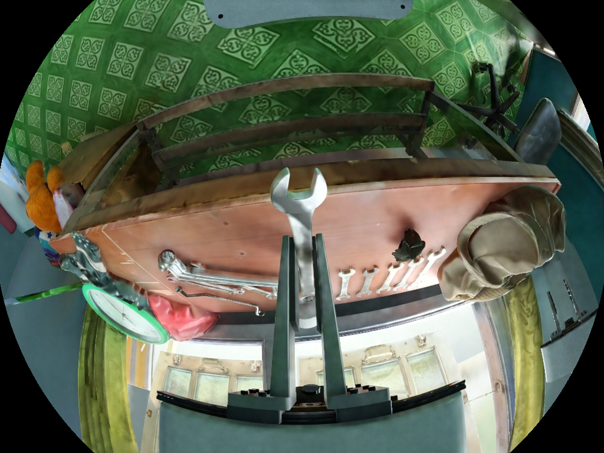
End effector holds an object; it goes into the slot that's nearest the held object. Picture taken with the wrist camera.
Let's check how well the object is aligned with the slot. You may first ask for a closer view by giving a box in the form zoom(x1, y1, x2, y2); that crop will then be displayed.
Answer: zoom(250, 240, 350, 340)
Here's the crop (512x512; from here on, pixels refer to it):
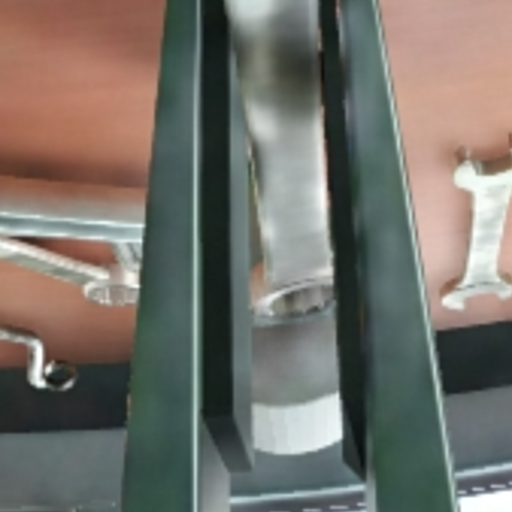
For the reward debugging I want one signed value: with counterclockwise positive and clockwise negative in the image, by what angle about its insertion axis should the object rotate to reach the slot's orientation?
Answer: -8°
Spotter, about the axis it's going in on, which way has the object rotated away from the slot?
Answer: Counterclockwise
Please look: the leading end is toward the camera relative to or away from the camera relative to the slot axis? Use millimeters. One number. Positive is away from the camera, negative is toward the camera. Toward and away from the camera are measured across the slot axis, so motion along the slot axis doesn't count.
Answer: -2.6
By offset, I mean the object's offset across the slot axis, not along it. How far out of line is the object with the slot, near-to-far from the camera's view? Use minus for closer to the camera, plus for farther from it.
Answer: -2.6 mm
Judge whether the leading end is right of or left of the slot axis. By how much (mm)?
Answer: right, 4.0 mm
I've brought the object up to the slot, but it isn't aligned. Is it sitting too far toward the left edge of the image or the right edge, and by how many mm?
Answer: The right edge, 4.0 mm
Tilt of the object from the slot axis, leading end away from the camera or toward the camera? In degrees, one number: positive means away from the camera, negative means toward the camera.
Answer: -1
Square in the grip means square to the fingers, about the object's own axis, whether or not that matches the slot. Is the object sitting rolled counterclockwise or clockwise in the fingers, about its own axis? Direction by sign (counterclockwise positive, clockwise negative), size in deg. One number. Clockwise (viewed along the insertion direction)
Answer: 11
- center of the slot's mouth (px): (280, 298)
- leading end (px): (300, 301)
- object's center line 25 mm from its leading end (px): (296, 253)
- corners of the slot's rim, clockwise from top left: (219, 279), (336, 267), (342, 317), (223, 329)
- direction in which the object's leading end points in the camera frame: [0.06, 0.63, 0.77]
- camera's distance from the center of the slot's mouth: 22.0 cm
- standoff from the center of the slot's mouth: 4.5 mm
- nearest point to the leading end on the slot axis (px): (279, 291)
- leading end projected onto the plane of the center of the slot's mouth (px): (301, 309)
